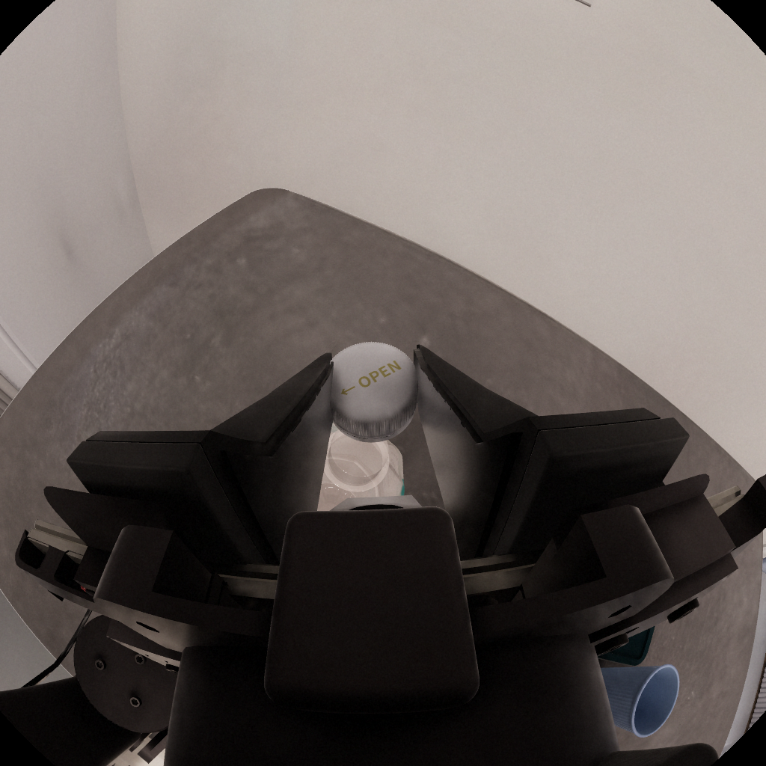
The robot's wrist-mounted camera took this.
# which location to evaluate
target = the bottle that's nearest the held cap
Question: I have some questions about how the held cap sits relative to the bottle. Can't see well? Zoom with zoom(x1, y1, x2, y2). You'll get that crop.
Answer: zoom(270, 310, 470, 510)
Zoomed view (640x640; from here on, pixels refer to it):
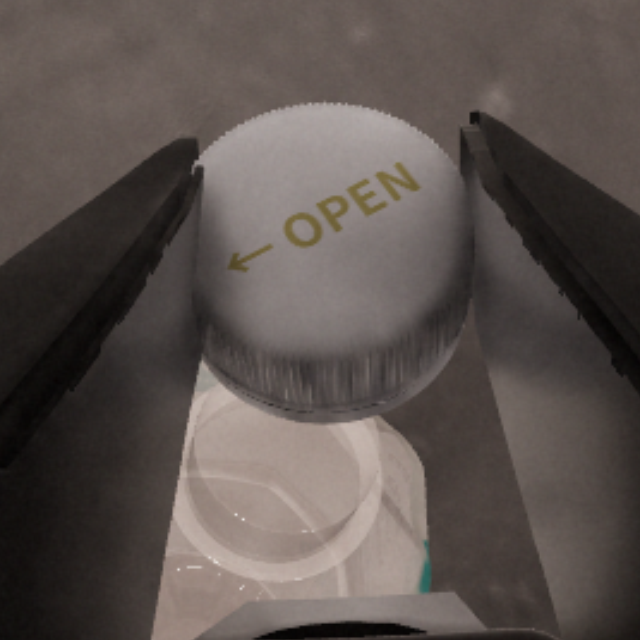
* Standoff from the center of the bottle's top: 31 mm
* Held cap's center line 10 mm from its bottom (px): (322, 246)
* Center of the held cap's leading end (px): (326, 296)
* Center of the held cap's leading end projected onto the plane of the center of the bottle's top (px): (285, 402)

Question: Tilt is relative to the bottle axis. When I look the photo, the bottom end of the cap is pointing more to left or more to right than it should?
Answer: right
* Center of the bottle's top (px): (288, 442)
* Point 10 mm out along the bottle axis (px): (300, 415)
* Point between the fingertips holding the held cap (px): (321, 182)

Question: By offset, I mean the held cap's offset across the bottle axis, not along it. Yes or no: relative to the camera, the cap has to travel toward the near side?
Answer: Yes

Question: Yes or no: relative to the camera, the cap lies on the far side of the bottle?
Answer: Yes
